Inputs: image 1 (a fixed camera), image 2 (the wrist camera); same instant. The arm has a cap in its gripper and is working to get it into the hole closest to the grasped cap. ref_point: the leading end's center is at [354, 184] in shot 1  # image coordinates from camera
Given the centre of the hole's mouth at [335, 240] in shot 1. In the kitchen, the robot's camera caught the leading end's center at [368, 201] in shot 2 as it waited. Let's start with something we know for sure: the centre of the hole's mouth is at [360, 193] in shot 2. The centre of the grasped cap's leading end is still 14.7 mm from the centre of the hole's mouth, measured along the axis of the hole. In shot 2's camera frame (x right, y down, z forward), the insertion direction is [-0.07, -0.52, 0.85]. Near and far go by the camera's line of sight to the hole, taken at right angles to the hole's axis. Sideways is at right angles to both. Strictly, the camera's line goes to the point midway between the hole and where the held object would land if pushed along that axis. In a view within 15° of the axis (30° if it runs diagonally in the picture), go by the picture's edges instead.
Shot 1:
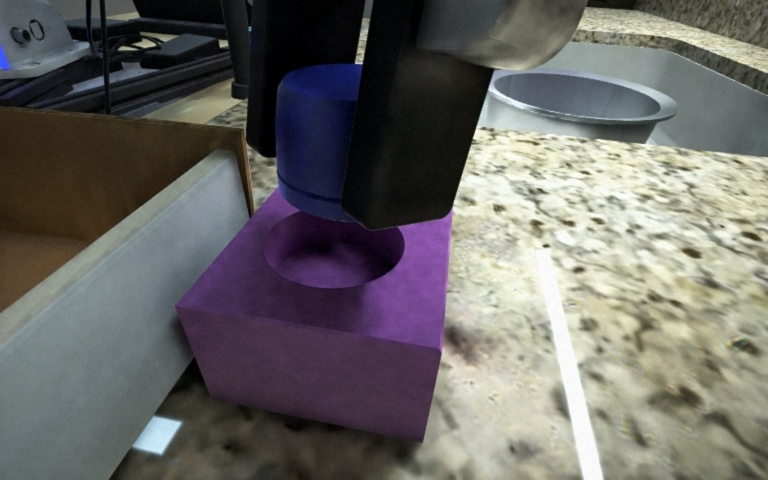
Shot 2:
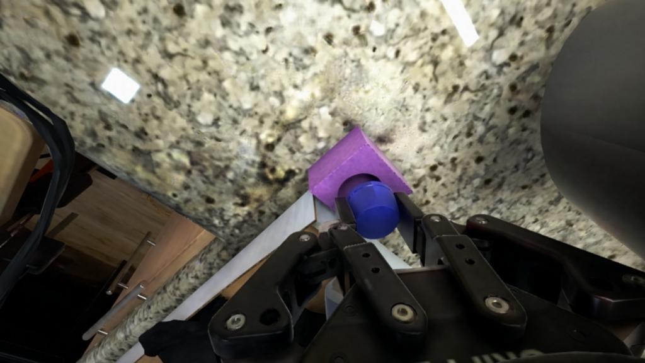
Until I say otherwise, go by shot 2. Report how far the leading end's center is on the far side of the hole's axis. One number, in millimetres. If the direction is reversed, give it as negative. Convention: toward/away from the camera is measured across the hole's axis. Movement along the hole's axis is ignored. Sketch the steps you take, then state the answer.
Shot 2: leading end at [368, 201], hole at [360, 193]
Shot 1: leading end at [354, 184], hole at [335, 240]
Let g be the gap along the axis, d the offset away from shot 2's camera, and s the offset to the right in shot 2
s ≈ 3.3 mm
In shot 2 it looks 6.2 mm out along the axis: 0.59 g + 0.8 d - 0.01 s = 6.2
In shot 1 it looks 12.0 mm out along the axis: 0.8 g - 0.45 d - 0.38 s = 12.0
Solving: g = 14.8 mm, d = -3.1 mm
Answer: -3.1

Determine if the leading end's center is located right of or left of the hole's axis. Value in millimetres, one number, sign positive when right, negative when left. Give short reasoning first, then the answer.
Leading end at [368, 201], hole at [360, 193]
Gap along the axis ≈ 14.7 mm
Pushed straight in, it lands at [364, 188]
Its miss has a component of 4.8 px right
Scale that way ≈ 1.46 px/mm
Offset = 4.8 / 1.46 = 3.3 mm
Answer: 3.3

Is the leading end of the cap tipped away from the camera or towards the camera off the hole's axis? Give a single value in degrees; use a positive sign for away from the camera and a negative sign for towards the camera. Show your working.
Leading end at [368, 201]
20 mm back along its center line: [376, 221]
If it were straight, that would be at [376, 221]
The difference has a component of 0.2 px away from the camera
At about 1.29 px/mm, that's 0.2 / 1.29 = 0.2 mm
Its rear end leans asin(0.2 / 20) = 1° that way, so its leading end points towards the camera
Answer: -1
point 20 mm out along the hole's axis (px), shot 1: [332, 162]
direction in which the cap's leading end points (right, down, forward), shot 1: [-0.04, 0.80, 0.60]
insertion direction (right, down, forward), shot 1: [-0.04, 0.80, 0.59]
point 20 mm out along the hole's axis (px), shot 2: [366, 211]
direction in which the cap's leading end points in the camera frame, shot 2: [-0.08, -0.53, 0.84]
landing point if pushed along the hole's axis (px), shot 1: [354, 239]

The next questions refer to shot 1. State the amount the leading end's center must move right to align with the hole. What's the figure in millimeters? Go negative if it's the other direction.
-4.5

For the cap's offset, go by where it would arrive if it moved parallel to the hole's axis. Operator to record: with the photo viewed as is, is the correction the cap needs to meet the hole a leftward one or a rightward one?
Leftward
